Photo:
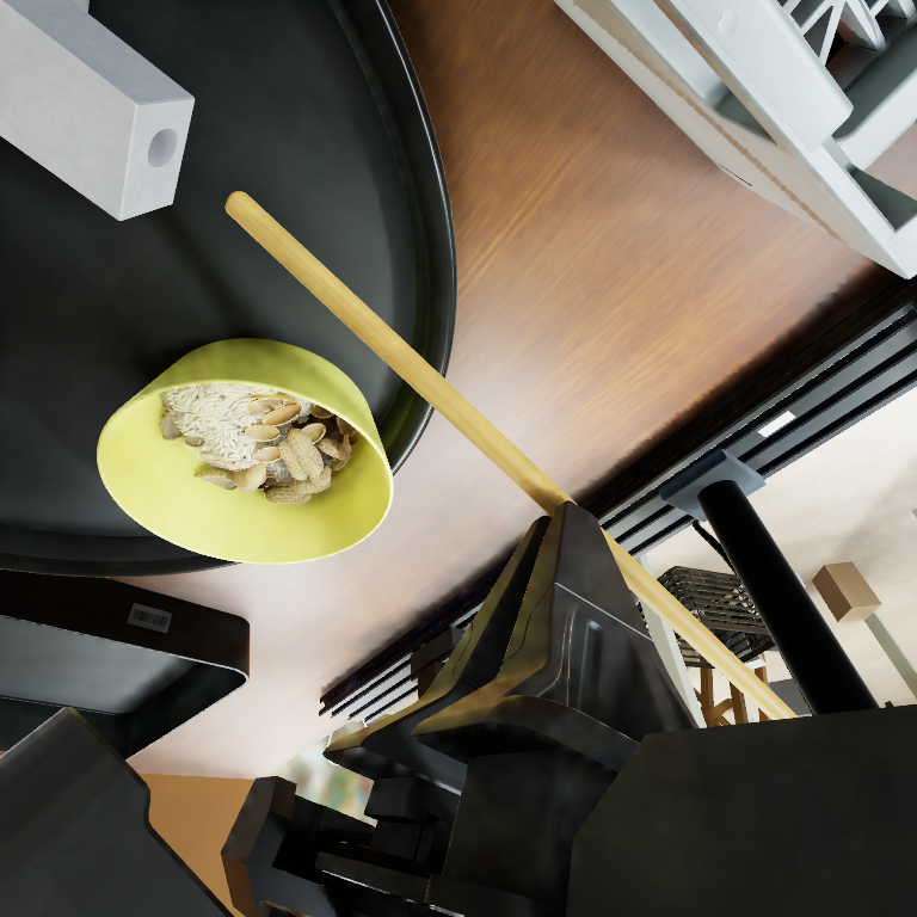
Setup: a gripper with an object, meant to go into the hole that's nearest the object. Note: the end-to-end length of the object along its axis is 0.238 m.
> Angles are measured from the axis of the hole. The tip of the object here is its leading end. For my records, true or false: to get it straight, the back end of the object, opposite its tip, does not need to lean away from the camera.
False

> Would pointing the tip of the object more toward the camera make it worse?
No

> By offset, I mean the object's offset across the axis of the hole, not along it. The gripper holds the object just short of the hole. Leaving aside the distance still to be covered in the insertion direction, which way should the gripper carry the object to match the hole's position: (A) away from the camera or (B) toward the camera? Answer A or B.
A

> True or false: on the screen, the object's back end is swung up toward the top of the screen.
False
